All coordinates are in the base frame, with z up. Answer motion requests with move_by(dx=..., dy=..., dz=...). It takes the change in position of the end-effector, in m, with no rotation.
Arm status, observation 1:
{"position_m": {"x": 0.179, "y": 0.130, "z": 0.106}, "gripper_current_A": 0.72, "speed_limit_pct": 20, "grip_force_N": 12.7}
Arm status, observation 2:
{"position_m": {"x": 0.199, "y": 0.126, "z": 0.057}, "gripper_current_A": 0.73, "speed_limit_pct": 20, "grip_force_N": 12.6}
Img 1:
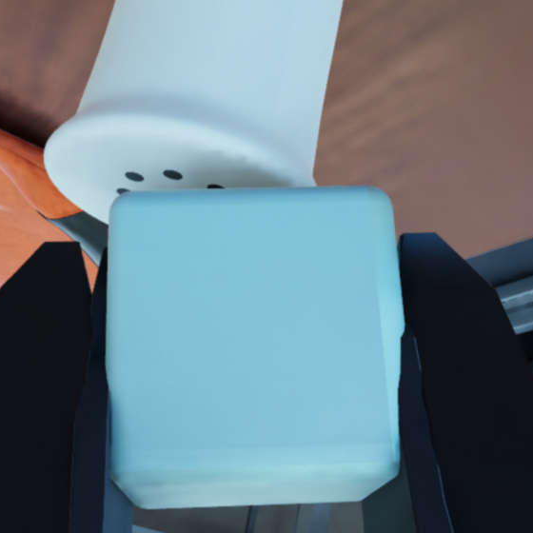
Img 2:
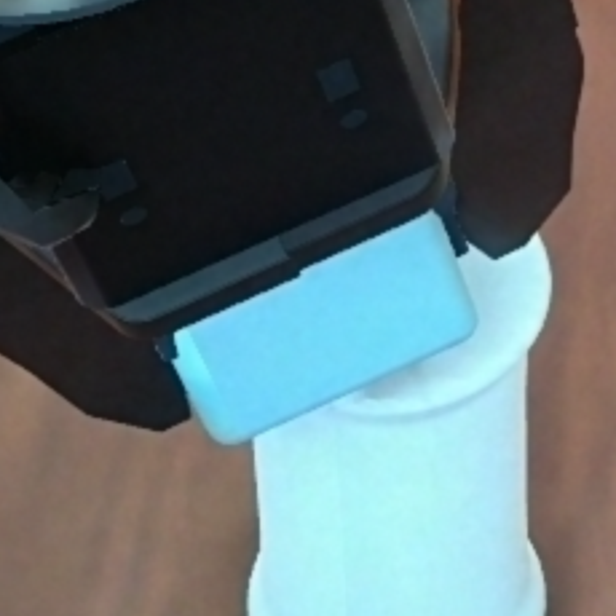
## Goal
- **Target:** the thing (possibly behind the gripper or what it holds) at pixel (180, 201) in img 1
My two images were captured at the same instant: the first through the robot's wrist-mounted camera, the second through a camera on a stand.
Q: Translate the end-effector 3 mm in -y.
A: move_by(dx=0.000, dy=-0.003, dz=0.000)

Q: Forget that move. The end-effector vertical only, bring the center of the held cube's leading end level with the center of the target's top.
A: move_by(dx=0.000, dy=0.000, dz=-0.003)

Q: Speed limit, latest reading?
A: 20%
